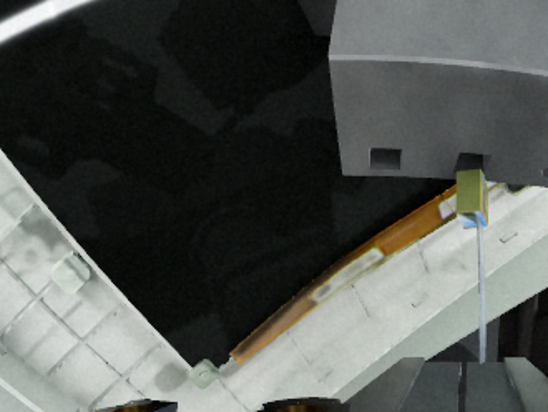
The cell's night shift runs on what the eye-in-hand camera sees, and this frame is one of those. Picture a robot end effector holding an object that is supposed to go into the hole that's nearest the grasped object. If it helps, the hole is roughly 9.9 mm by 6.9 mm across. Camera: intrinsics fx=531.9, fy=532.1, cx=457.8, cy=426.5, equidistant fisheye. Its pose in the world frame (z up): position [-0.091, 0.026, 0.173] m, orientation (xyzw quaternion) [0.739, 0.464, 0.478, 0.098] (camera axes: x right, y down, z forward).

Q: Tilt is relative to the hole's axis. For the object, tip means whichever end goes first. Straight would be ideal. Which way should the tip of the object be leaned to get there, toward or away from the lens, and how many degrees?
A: Toward the lens, 5.2°
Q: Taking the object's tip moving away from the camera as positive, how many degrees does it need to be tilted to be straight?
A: -5.2°
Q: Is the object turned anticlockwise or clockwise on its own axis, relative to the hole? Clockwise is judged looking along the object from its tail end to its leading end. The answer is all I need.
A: anticlockwise
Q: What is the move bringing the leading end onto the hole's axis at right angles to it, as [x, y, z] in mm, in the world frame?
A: [-4.7, -2.0, 2.9]
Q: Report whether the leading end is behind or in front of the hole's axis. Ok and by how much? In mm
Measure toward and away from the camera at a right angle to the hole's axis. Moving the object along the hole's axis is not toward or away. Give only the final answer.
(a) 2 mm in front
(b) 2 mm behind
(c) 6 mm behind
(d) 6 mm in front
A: c
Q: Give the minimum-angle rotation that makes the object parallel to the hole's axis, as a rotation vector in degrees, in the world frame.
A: [0, 4, 3]
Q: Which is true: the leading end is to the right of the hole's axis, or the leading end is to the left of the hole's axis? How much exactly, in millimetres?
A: 0 mm
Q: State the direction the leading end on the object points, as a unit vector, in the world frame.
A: [-0.53, 0.58, -0.62]
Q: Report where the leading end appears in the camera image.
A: [472, 177]
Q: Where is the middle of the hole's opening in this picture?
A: [471, 164]
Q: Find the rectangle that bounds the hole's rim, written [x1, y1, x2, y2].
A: [453, 152, 492, 174]
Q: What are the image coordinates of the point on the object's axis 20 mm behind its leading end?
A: [472, 256]
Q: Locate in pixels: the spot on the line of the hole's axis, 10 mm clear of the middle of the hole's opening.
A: [471, 204]
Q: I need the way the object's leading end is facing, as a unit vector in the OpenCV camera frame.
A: [0.01, -1.00, 0.08]
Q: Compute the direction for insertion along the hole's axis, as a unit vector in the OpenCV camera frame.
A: [0.01, -1.00, -0.01]
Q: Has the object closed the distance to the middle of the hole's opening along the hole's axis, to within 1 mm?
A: yes
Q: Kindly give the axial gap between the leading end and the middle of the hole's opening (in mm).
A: 1 mm
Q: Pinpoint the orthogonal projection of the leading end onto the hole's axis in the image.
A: [471, 166]
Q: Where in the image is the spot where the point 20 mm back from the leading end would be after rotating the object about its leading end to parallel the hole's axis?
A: [472, 259]
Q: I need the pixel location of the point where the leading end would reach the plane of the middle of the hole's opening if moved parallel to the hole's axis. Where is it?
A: [472, 175]
